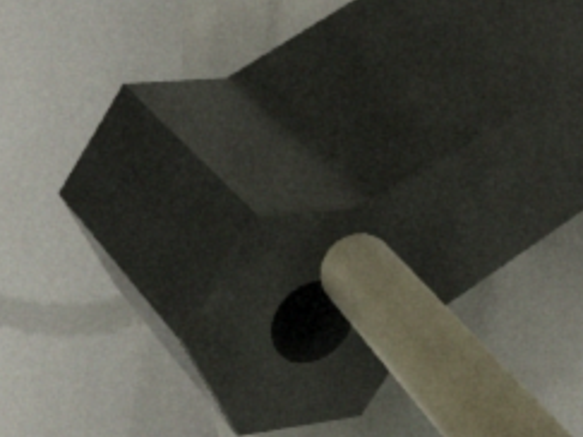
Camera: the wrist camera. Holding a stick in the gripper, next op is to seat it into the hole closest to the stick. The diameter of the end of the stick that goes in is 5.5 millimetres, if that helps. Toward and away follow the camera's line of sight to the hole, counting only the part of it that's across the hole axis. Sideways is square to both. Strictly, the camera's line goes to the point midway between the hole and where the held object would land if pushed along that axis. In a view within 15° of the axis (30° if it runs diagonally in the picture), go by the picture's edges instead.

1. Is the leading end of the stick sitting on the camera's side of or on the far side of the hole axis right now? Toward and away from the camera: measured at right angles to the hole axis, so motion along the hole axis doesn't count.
camera's side

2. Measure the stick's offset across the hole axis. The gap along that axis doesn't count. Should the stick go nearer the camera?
No

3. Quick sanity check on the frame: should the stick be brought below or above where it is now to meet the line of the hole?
Below

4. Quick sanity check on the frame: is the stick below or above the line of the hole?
Above

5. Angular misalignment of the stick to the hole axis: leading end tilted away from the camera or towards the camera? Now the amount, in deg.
away, 12 deg

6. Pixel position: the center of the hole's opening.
[312, 322]

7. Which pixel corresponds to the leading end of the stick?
[355, 268]

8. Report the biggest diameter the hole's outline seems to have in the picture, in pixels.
92 px

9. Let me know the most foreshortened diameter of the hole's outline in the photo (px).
72 px

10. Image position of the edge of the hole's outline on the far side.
[338, 346]

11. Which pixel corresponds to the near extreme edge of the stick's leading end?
[331, 242]

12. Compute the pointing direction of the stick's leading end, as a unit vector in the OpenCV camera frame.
[-0.33, -0.42, 0.84]

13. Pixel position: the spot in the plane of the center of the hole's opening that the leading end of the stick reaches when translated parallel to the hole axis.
[295, 212]
